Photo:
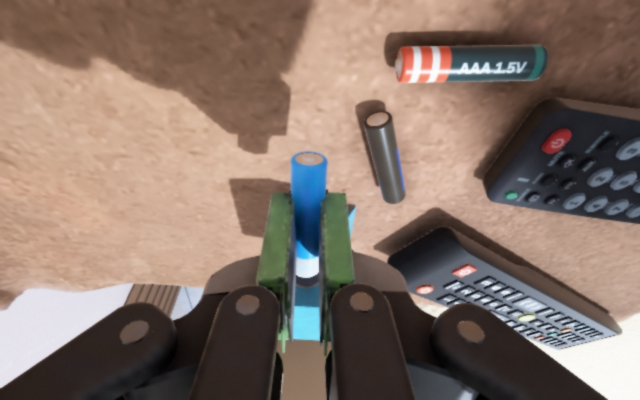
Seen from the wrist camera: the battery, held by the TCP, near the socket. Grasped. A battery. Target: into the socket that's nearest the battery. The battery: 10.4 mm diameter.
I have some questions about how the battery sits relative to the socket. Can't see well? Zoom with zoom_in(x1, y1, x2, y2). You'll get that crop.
zoom_in(210, 180, 420, 390)
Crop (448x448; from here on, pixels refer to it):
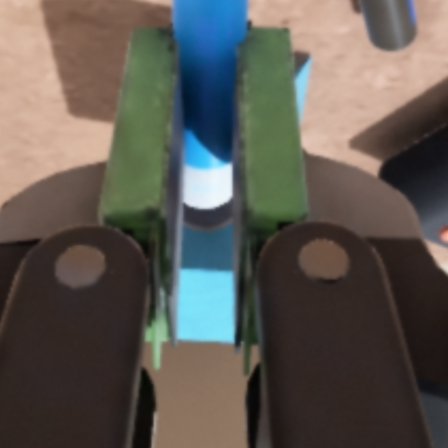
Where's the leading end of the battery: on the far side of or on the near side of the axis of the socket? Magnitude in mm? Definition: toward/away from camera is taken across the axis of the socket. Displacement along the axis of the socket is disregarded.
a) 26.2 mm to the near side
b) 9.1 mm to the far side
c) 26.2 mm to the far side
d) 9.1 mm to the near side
d
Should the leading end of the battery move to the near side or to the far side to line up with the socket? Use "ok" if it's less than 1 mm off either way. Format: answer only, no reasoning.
Far side
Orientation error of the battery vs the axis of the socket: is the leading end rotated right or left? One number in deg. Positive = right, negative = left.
-2
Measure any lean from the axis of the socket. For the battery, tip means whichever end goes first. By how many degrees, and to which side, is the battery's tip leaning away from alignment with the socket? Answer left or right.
2 degrees, left
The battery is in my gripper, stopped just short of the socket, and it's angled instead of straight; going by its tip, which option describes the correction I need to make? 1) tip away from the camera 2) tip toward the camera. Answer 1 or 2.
1
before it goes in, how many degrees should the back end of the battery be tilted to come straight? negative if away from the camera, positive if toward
+14°
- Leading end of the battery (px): [204, 186]
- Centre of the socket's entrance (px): [206, 193]
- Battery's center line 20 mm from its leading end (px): [207, 92]
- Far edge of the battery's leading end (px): [204, 164]
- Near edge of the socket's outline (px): [206, 227]
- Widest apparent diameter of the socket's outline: 72 px
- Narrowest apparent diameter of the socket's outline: 64 px
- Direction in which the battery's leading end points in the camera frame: [-0.05, 0.82, 0.57]
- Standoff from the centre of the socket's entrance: 18.7 mm
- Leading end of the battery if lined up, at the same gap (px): [205, 140]
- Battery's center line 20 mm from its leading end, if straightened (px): [204, 116]
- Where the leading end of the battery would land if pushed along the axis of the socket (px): [205, 237]
